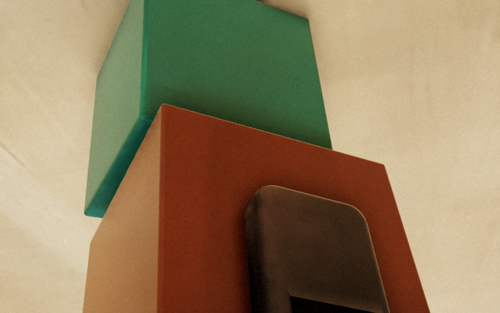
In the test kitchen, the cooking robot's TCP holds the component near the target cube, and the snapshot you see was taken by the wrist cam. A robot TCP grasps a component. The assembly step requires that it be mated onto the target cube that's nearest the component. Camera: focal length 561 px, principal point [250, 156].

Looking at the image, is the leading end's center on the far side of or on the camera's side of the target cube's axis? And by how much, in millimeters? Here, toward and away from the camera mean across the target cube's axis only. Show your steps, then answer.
Leading end at [229, 204], target cube at [203, 190]
Gap along the axis ≈ 5.1 mm
Pushed straight on, it lands at [228, 184]
Its miss has a component of 4.4 px towards the camera
Scale that way ≈ 2.12 px/mm
Offset = 4.4 / 2.12 = 2.1 mm
Final answer: Camera's side, 2.1 mm
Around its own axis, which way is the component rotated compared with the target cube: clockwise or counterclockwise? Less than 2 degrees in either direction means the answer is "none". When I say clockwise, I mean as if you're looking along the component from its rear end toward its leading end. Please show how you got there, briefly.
Across its leading end, its midline runs from [120, 181] to [323, 223]
Matched to the target cube, that would run from [120, 180] to [322, 224]
So it's rolled about 0°
Final answer: none
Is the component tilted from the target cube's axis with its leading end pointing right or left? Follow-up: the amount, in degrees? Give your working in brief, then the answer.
Leading end at [229, 204]
20 mm back along its center line: [236, 285]
If it were straight, that would be at [234, 290]
The difference has a component of 1.7 px right
At about 4.9 px/mm, that's 1.7 / 4.9 = 0.3 mm
Its rear end leans asin(0.3 / 20) = 1° that way, so its leading end points left
Final answer: Left, 1 degree
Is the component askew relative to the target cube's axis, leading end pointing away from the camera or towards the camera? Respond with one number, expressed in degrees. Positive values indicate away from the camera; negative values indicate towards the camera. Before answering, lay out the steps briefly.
If it were straight, the component would be seen about 63° from end-on
It's seen about 55° from end-on
Its rear end leans 63 - 55 = 8° towards the camera, so its leading end points away from the camera
Final answer: 8
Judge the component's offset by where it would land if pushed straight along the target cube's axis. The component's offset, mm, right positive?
5.9 mm
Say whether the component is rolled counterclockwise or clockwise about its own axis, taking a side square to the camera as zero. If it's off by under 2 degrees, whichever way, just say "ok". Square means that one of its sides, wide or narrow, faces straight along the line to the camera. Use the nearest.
Clockwise
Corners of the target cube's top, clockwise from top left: [141, 114], [337, 160], [244, 240], [82, 216]
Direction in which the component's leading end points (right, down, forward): [-0.09, -0.77, 0.64]
